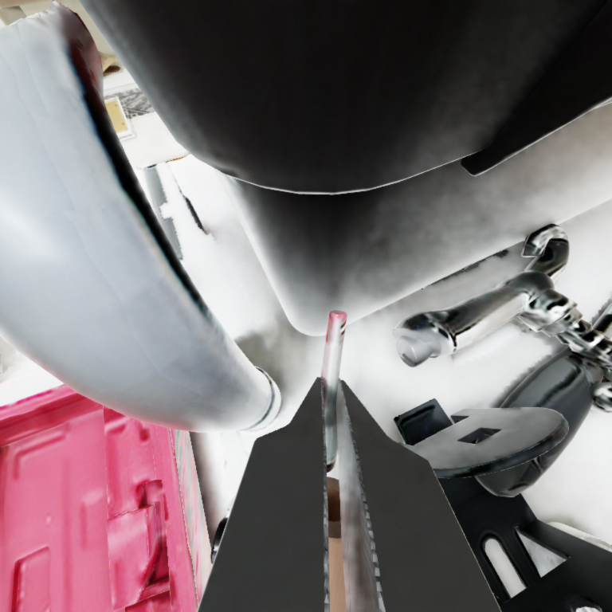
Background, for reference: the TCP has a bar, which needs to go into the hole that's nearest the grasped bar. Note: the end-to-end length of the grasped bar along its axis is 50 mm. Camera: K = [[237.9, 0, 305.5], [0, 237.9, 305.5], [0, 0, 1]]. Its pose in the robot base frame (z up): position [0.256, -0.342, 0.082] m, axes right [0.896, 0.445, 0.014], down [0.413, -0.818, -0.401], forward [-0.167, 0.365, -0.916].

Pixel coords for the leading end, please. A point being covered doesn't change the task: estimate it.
[320, 462]
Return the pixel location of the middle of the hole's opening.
[329, 502]
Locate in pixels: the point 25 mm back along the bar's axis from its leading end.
[330, 390]
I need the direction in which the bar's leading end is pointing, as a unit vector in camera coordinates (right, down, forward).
[-0.11, 0.99, 0.13]
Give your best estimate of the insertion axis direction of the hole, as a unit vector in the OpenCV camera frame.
[-0.13, 0.99, 0.06]
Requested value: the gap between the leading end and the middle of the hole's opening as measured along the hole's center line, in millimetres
3.7
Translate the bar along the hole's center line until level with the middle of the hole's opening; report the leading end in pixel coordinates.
[319, 473]
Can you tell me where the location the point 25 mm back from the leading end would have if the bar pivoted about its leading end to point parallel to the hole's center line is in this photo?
[330, 388]
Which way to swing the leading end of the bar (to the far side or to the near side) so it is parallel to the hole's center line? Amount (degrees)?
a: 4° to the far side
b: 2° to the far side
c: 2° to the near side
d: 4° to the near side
d
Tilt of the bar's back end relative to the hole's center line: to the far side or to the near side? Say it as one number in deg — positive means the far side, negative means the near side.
-4
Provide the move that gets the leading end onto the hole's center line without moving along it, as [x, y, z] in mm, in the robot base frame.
[4.1, -3.5, 9.1]
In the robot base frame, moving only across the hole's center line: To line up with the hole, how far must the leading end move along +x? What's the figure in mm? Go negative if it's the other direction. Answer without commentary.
+4.1
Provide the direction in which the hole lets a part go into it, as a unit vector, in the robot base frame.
[0.28, -0.84, -0.45]
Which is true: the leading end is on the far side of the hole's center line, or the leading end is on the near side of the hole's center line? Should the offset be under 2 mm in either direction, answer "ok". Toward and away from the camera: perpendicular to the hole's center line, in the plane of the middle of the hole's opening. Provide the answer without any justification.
Far side
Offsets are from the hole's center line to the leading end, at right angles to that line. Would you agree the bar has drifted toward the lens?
No
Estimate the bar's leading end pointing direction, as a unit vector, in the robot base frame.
[0.28, -0.81, -0.51]
